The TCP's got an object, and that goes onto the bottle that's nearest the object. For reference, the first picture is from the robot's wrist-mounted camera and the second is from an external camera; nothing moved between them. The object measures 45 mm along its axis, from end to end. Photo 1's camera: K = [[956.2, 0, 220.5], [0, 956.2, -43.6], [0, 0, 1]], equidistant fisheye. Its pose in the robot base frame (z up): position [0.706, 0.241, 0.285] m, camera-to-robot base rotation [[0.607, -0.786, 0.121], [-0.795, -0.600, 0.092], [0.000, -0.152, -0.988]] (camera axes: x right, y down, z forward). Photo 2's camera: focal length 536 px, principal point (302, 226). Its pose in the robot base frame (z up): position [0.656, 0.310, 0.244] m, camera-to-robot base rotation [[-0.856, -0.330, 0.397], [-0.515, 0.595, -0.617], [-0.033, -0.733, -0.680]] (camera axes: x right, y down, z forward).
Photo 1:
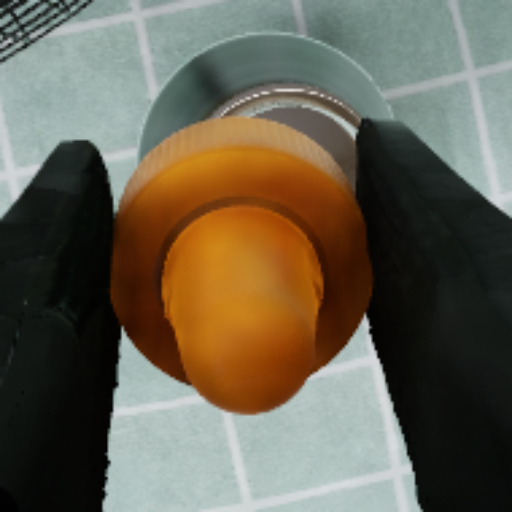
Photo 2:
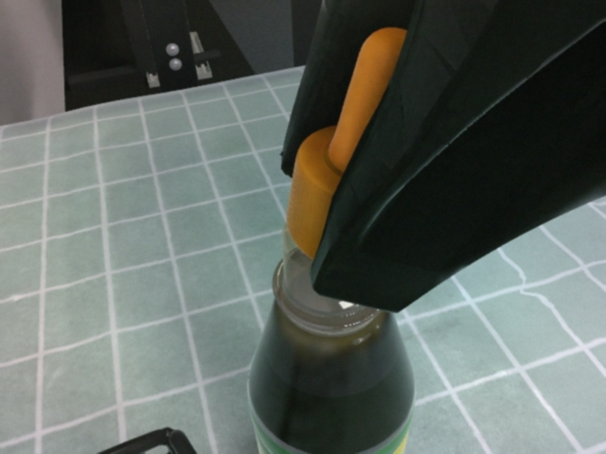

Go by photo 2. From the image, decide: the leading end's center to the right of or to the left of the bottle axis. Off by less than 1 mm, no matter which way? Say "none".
right
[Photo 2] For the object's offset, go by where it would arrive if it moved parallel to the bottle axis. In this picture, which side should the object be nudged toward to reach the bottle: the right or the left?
It should be nudged toward the left.
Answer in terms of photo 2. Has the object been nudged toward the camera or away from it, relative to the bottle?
Toward it
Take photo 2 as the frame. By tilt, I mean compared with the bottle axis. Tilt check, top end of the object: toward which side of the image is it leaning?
Right
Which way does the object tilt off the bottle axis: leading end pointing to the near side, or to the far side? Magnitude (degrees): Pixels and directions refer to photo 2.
1.7° to the near side
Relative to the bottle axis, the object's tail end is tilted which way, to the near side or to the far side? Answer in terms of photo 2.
far side
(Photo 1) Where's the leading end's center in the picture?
(237, 235)
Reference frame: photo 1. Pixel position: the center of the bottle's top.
(287, 186)
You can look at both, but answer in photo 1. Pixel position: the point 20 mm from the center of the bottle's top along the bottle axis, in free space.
(298, 199)
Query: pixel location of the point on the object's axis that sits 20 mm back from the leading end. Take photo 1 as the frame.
(242, 284)
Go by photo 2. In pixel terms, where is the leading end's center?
(355, 226)
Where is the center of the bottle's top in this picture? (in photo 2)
(331, 272)
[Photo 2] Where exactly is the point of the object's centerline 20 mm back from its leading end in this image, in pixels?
(371, 151)
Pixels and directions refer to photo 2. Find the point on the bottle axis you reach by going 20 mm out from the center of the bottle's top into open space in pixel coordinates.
(331, 216)
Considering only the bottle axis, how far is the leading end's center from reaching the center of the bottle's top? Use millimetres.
23.8 mm
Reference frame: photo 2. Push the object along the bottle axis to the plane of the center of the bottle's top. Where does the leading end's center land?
(352, 294)
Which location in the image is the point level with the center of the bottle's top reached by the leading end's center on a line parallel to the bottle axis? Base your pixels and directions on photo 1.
(235, 214)
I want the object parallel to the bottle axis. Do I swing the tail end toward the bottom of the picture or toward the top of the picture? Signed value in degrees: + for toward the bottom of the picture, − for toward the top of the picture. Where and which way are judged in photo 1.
-7.6
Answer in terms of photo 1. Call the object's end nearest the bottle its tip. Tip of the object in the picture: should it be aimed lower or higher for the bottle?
lower
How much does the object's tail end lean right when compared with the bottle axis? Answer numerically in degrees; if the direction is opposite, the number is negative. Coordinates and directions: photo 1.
+0.3
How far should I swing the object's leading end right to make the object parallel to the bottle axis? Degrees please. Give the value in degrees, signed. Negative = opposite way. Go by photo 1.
+0.3
